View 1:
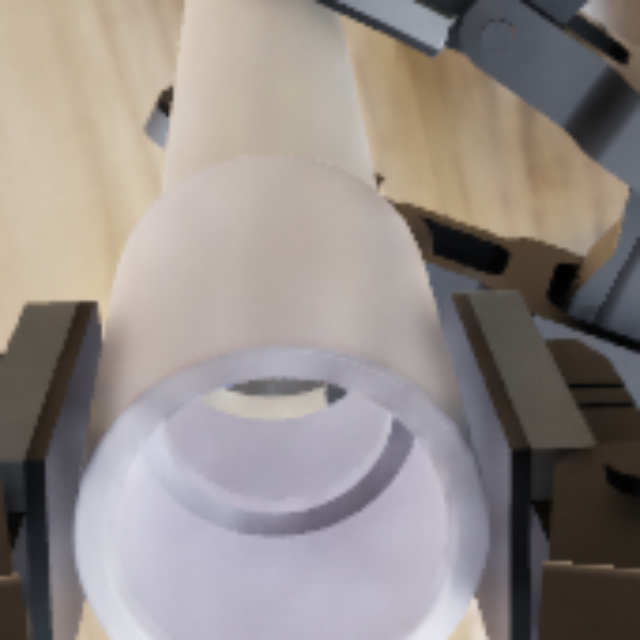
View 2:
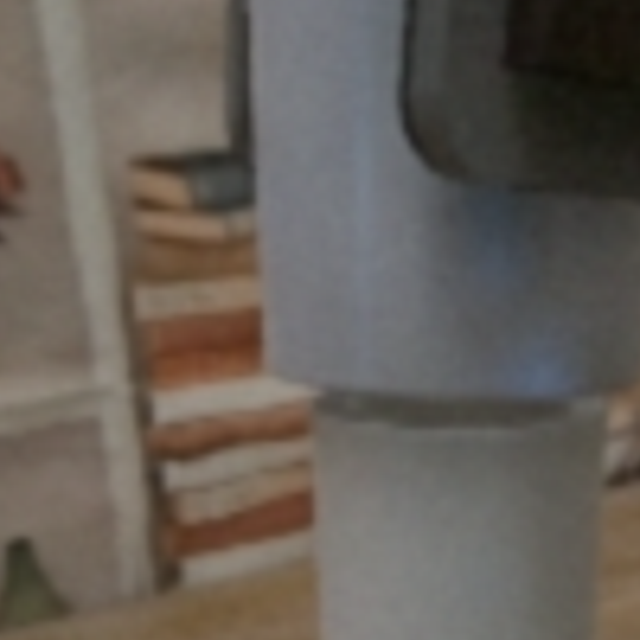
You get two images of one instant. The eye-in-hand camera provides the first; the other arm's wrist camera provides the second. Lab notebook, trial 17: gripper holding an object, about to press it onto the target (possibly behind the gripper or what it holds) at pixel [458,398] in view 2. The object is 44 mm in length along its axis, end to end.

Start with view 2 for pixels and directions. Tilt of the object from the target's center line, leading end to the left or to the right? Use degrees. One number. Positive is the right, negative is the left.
-2
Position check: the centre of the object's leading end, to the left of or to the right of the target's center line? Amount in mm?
Left, 0.2 mm
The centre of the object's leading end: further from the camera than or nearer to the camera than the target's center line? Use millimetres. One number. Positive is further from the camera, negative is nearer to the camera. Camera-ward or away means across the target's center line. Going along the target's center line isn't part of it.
0.1
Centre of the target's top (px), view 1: [272, 289]
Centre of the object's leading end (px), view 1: [270, 300]
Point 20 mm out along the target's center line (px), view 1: [275, 384]
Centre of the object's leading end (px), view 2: [456, 371]
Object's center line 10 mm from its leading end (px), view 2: [459, 250]
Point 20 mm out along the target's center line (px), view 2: [457, 148]
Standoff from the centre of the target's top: 2.3 mm
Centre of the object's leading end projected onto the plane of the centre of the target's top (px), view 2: [456, 398]
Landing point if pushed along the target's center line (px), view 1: [270, 290]
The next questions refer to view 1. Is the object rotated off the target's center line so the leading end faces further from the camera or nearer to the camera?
Further
